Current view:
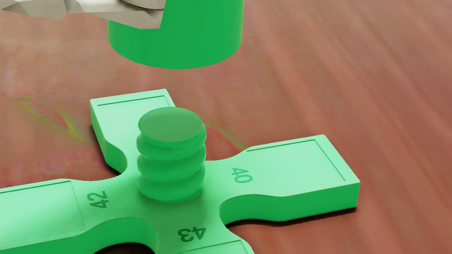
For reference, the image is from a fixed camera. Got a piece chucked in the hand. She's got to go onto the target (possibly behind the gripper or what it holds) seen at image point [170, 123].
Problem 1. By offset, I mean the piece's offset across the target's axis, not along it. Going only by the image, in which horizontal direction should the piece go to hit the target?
Leftward

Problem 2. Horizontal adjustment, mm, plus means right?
-1.4 mm

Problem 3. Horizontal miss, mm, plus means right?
1.4 mm

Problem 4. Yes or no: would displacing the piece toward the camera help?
Yes

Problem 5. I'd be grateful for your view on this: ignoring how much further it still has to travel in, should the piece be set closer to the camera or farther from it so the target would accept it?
closer

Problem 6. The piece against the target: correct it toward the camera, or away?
toward the camera
